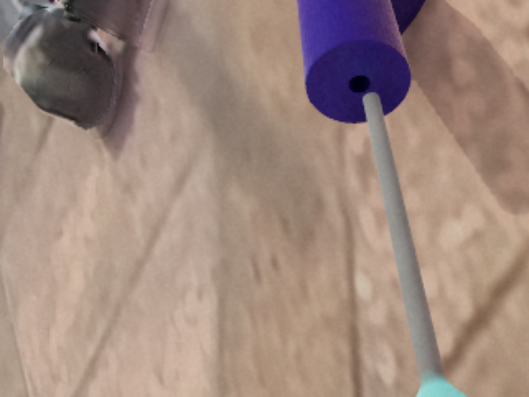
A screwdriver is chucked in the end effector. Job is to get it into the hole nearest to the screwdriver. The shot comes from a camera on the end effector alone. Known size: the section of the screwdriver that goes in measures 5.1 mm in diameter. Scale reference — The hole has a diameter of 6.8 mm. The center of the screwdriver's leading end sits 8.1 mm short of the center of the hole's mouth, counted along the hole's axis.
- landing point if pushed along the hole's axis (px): (367, 82)
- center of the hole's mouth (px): (359, 84)
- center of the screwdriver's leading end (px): (371, 99)

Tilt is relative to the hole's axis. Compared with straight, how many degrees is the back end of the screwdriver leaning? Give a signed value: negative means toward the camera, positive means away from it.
-3°

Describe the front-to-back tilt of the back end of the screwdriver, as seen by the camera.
Leaning toward the camera
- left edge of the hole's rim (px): (348, 86)

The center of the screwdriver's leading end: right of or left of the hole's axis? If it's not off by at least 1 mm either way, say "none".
right

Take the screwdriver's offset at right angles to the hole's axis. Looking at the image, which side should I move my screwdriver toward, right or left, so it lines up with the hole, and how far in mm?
Left, 2.7 mm
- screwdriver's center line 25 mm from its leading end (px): (383, 152)
